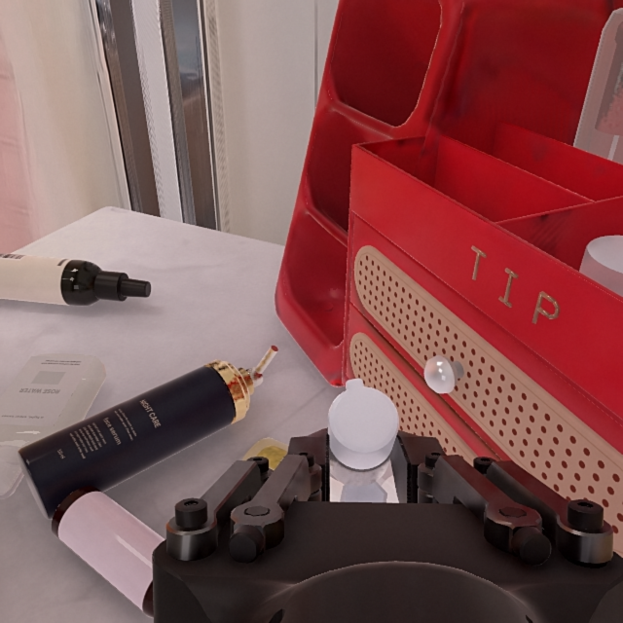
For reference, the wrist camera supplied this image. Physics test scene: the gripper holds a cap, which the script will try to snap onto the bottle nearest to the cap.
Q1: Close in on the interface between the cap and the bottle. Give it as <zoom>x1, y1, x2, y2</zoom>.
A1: <zoom>200, 280, 450, 530</zoom>
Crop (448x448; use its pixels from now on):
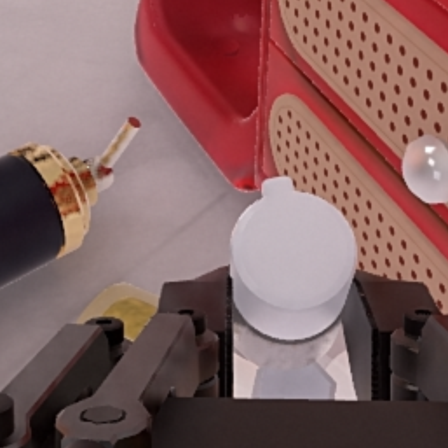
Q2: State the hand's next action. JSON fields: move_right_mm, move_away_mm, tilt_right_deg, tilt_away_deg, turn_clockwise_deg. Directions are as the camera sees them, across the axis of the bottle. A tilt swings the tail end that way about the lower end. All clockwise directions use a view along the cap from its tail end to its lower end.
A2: {"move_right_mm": 3.7, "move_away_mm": -3.4, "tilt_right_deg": -1, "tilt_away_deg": 28, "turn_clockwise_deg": 0}
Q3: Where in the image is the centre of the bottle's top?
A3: (294, 389)
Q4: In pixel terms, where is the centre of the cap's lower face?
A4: (283, 314)
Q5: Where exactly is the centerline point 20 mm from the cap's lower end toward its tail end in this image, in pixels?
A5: (287, 287)
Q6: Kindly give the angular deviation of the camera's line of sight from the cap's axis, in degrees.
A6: 16°
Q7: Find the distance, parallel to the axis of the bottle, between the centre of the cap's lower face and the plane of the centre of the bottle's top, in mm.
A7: 20.3 mm
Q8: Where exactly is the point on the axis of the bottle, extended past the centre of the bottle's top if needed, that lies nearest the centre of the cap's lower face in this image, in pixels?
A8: (299, 327)
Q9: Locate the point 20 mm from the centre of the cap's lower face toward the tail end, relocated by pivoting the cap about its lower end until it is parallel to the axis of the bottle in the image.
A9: (288, 247)
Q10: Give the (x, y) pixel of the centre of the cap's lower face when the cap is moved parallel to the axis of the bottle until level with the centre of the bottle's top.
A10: (279, 375)
